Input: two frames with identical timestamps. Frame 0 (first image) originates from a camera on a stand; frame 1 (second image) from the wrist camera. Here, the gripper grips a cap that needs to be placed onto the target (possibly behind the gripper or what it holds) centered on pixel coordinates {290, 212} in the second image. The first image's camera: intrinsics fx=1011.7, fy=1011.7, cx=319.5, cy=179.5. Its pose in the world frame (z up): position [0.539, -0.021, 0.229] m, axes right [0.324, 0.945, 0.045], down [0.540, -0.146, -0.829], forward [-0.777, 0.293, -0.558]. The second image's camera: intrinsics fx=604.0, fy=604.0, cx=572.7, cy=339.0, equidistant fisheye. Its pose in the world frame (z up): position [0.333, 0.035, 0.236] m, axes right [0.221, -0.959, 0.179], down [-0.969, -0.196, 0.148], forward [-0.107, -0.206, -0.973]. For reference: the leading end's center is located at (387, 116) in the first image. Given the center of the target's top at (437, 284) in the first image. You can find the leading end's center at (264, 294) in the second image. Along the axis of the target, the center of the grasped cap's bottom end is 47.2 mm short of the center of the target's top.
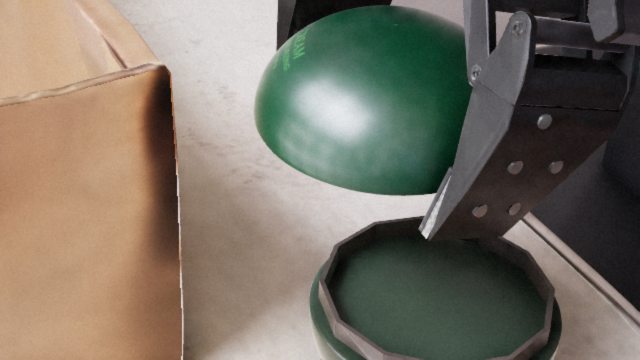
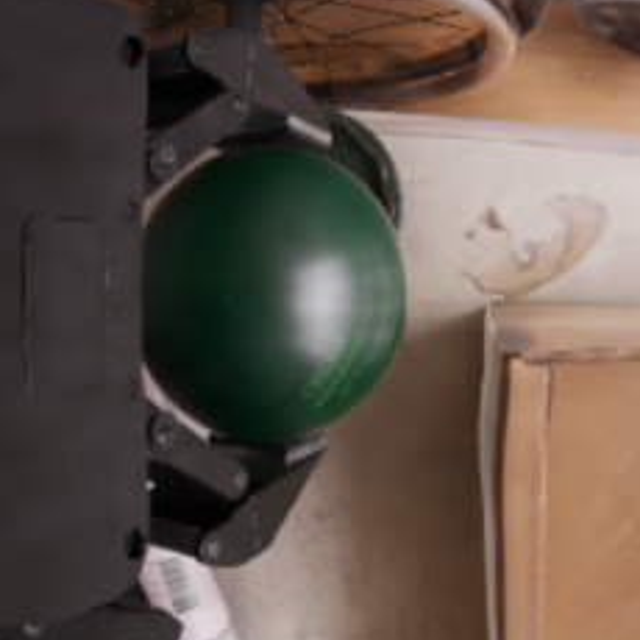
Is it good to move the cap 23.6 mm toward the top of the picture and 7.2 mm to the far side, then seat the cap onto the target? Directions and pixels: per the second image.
No. Swing the cap's tail end 2.7° toward the bottom of the picture and 2.1° to the far side, pivoting on its leading end. Then make that move, and slide it straight on.

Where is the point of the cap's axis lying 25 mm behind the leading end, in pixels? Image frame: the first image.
(394, 38)

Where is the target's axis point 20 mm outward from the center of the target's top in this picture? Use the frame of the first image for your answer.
(445, 230)

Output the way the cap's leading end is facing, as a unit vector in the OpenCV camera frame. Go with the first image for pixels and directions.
[-0.04, 0.80, 0.61]

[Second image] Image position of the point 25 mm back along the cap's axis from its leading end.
(232, 298)

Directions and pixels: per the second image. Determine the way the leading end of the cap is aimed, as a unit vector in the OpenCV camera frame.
[-0.22, -0.10, 0.97]

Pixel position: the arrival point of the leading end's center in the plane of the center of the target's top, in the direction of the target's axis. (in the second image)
(309, 283)

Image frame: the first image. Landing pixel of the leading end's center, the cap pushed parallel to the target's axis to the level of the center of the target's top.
(374, 247)
